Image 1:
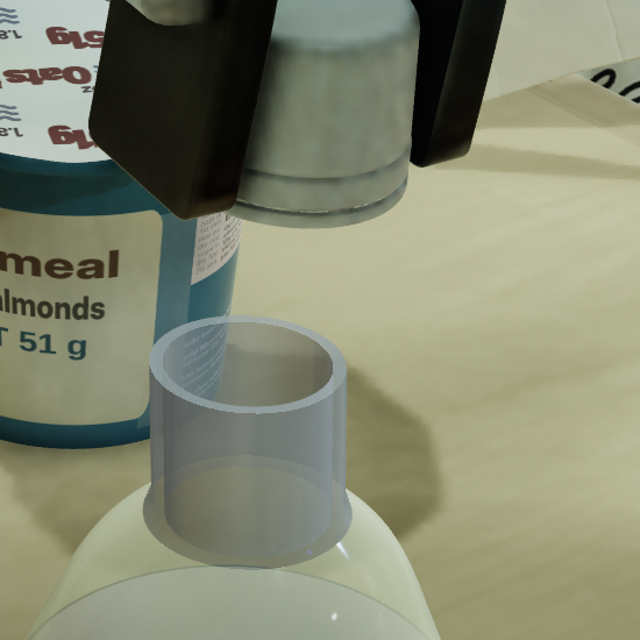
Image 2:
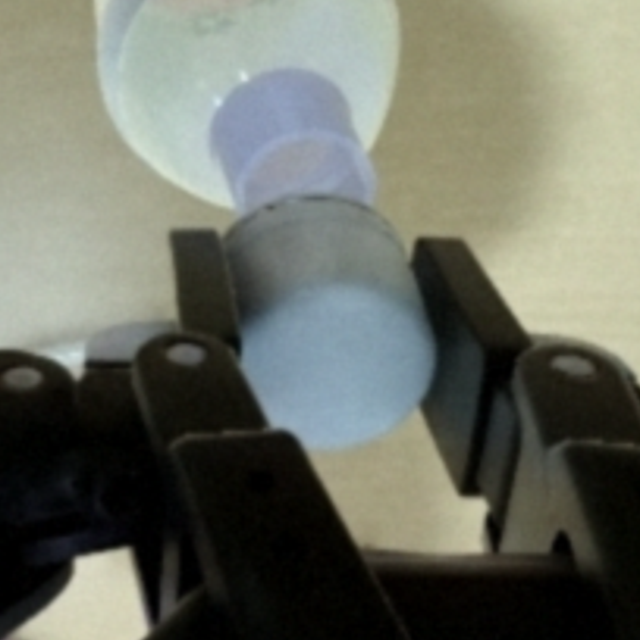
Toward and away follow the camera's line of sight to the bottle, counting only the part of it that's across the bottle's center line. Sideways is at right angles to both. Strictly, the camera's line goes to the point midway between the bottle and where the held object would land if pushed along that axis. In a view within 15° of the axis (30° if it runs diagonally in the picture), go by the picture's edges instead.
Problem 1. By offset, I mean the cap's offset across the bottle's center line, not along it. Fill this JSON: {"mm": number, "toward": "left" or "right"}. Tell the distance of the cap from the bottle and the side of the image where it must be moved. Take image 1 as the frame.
{"mm": 3.3, "toward": "left"}
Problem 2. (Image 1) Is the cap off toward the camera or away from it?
away
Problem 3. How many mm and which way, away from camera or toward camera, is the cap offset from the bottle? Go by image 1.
4.2 mm away from the camera.
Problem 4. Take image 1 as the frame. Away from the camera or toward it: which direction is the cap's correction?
Toward the camera.
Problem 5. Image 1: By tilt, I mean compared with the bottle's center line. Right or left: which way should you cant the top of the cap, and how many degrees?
Left, 5 degrees
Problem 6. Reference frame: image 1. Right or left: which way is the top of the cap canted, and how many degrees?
Right, 5 degrees
